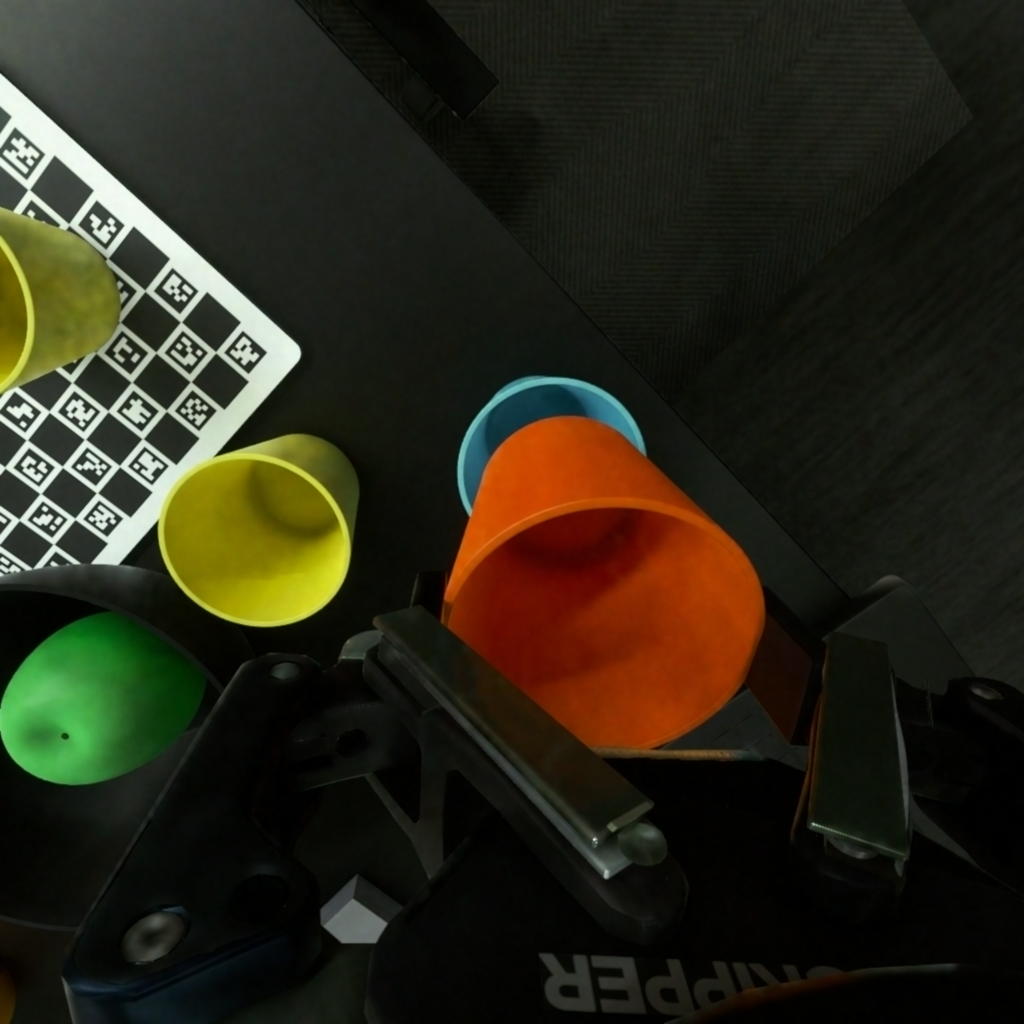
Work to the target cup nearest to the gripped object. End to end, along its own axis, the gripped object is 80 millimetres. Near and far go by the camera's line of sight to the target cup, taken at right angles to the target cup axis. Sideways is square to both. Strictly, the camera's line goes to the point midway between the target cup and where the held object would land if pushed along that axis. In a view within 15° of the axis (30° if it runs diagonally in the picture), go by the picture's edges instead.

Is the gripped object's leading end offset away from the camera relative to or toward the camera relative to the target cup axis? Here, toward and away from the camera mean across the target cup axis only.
Toward

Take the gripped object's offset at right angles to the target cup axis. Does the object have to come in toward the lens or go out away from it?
out

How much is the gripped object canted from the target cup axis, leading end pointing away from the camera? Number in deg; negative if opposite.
-8

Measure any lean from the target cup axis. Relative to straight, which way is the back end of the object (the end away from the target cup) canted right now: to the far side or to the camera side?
Far side

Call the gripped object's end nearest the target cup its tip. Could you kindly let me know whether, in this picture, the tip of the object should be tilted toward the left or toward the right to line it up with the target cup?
The tip should be tilted toward the left.

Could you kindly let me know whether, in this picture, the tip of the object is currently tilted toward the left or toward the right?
The tip is tilted toward the right.

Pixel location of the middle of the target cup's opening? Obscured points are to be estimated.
[553, 473]

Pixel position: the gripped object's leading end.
[563, 493]

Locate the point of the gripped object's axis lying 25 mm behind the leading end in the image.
[572, 529]

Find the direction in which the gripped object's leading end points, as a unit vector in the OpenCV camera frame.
[-0.04, -0.47, 0.88]

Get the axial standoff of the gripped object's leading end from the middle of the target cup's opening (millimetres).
40.7

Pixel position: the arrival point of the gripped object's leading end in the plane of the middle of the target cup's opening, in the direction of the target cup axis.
[551, 462]
